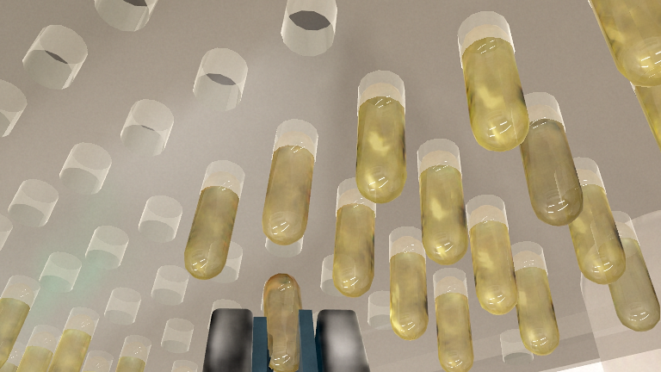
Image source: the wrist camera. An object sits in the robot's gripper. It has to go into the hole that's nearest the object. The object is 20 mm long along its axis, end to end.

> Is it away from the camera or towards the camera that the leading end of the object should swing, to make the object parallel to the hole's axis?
towards
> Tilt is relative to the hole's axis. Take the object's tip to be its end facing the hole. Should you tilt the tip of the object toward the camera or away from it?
toward
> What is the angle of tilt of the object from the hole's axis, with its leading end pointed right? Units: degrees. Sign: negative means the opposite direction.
-7
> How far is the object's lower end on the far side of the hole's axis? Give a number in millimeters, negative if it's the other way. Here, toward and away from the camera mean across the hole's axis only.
+2.0
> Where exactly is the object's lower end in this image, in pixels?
(281, 279)
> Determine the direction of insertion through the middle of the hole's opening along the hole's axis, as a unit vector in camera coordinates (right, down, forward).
[0.06, -0.75, 0.66]
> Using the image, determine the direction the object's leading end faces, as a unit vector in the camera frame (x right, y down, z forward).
[-0.11, -0.52, 0.85]
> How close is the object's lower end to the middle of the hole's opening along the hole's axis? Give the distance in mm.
5.2 mm
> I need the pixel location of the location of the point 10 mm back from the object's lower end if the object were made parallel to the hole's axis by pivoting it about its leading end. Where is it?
(273, 333)
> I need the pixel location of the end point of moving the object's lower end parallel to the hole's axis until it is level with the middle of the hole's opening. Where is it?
(284, 253)
